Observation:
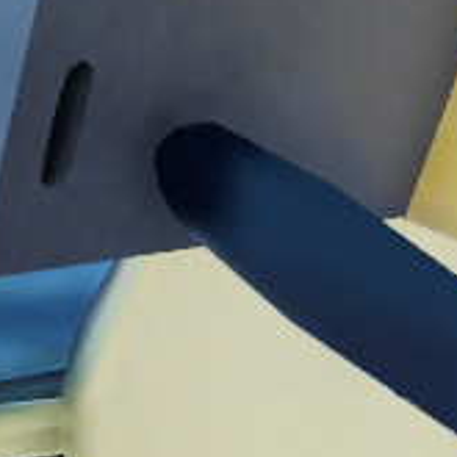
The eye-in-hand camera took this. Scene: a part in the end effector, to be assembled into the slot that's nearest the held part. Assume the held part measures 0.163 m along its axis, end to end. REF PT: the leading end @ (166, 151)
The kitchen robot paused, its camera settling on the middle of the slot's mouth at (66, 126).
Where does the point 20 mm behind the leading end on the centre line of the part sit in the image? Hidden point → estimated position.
(312, 260)

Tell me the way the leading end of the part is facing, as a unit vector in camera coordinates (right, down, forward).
[-0.74, -0.55, 0.38]

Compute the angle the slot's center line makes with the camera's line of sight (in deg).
48

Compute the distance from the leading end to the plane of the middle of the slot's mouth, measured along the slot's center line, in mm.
2

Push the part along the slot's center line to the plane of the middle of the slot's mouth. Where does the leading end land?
(150, 139)

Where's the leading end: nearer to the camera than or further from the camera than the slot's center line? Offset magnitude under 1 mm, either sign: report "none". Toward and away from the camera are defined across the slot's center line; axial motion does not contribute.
further

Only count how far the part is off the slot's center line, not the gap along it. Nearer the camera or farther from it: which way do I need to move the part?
Nearer the camera.
